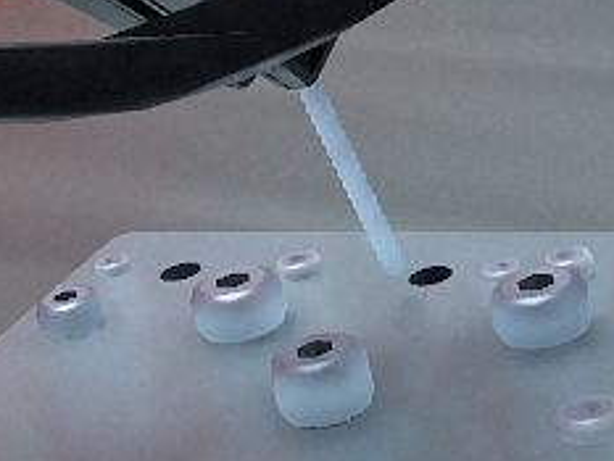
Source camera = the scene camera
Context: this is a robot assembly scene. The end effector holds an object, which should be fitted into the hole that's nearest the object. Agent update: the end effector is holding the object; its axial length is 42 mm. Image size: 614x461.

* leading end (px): (396, 268)
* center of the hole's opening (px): (430, 276)
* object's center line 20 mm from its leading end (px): (342, 156)
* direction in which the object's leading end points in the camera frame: [0.36, 0.73, 0.58]
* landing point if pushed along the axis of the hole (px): (404, 301)
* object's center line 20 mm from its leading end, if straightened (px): (365, 129)
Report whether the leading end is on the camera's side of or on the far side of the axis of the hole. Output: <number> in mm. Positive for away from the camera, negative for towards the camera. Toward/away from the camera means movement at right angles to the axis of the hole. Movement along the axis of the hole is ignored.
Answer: -6
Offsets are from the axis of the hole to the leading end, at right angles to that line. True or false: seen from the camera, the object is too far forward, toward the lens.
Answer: True
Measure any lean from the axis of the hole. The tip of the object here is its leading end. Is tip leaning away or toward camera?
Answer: away
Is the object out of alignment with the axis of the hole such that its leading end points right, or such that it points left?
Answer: right
